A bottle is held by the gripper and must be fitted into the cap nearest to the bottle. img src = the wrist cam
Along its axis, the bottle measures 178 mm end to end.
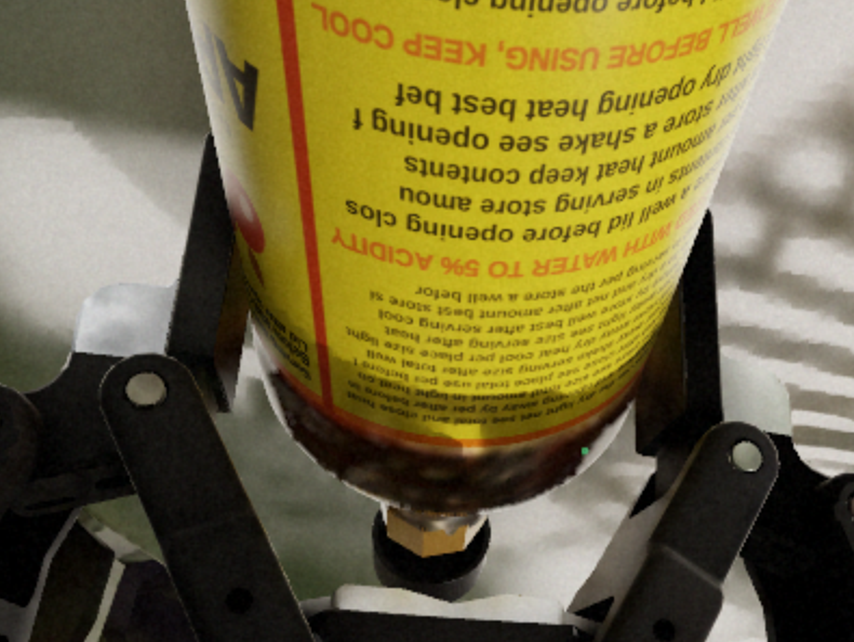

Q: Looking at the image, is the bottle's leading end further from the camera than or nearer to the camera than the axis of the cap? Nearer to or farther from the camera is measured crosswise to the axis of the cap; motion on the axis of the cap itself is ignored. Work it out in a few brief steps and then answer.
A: Leading end at [432, 511], cap at [431, 530]
Gap along the axis ≈ 11.9 mm
Pushed straight in, it lands at [430, 535]
Its miss has a component of 5.4 px nearer to the camera
Scale that way ≈ 3.38 px/mm
Offset = 5.4 / 3.38 = 1.6 mm
Final answer: Nearer

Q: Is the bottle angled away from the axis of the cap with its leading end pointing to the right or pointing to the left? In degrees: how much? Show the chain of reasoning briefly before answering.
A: Leading end at [432, 511]
50 mm back along its center line: [442, 378]
If it were straight, that would be at [445, 377]
The difference has a component of 3.1 px to the left
At about 5.18 px/mm, that's 3.1 / 5.18 = 0.6 mm
Its rear end leans asin(0.6 / 50) = 1° that way, so its leading end points to the right
Final answer: Right, 1°

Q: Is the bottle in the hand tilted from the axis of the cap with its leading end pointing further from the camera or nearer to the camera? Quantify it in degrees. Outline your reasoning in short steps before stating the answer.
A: Leading end at [432, 511]
50 mm back along its center line: [442, 378]
If it were straight, that would be at [445, 377]
The difference has a component of 1.3 px nearer to the camera
At about 3.95 px/mm, that's 1.3 / 3.95 = 0.3 mm
Its rear end leans asin(0.3 / 50) = 0° that way
Final answer: 0°
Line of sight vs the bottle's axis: 31°
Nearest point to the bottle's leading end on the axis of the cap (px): [433, 506]
